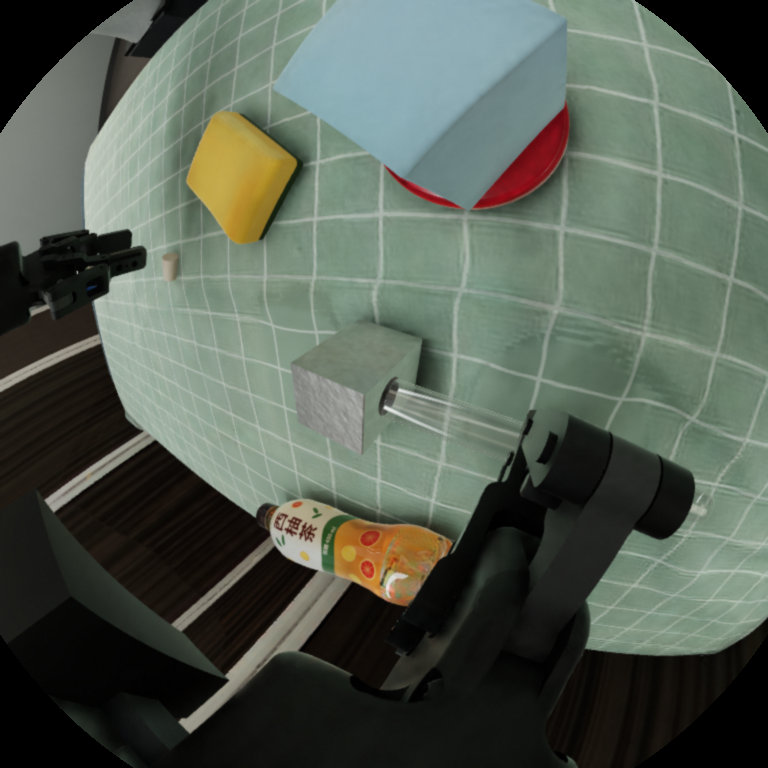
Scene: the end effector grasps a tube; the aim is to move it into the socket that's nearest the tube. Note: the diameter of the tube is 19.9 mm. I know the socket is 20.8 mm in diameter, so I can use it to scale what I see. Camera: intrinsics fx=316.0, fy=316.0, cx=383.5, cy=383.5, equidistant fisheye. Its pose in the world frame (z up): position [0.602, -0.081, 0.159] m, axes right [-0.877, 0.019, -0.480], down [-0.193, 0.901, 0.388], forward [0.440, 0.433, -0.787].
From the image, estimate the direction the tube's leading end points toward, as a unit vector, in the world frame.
[0.98, -0.19, 0.10]

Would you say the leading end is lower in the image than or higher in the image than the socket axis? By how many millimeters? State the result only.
0 mm

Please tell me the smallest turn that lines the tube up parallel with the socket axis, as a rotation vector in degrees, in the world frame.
[1, 6, 1]

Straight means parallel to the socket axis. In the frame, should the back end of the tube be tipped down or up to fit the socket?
down

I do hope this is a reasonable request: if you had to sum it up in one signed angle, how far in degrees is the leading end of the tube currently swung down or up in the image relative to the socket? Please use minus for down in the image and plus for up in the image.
-2°

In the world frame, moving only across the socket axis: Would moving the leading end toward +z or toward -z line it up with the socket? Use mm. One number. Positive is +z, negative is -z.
-2

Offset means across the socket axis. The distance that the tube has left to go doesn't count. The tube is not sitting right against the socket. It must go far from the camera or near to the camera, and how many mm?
Far from the camera, by 3 mm.

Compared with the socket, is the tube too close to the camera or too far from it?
Too close

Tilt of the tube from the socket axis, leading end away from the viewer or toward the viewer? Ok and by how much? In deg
toward, 5°
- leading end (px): [390, 398]
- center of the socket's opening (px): [389, 396]
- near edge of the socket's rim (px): [382, 393]
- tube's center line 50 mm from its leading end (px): [488, 433]
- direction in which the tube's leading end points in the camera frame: [-0.91, -0.32, 0.27]
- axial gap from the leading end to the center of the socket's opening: 2 mm
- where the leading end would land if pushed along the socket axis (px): [387, 396]
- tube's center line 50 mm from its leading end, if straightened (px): [487, 437]
